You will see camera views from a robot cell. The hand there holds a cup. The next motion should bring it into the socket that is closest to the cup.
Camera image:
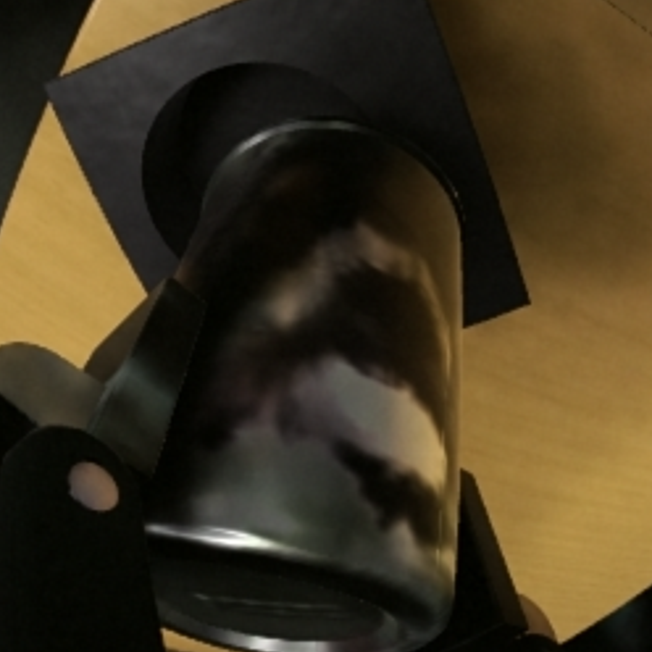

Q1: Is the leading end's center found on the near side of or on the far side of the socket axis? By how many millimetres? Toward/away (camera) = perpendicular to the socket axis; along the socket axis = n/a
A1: 5.1 mm to the far side

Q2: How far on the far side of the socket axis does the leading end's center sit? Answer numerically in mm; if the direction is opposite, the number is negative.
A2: 5.1

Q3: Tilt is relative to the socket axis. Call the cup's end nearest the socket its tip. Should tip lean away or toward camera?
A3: away

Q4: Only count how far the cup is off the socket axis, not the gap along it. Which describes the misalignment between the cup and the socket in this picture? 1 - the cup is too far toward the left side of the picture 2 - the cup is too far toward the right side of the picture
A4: 2

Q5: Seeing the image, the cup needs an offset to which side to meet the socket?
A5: The left

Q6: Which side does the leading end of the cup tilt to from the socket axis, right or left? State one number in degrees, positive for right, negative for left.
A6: 3

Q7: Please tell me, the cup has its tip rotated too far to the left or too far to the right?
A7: Too far to the right.

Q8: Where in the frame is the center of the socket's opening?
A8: (264, 191)

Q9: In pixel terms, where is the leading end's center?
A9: (331, 240)

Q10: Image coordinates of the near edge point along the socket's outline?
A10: (289, 64)

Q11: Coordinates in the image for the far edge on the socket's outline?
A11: (243, 297)

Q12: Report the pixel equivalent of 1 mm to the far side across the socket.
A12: 3.6

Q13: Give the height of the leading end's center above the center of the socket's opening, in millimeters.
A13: 8.3

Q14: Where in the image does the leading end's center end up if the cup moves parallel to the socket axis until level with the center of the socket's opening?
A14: (333, 225)

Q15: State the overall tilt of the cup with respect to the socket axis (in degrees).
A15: 8
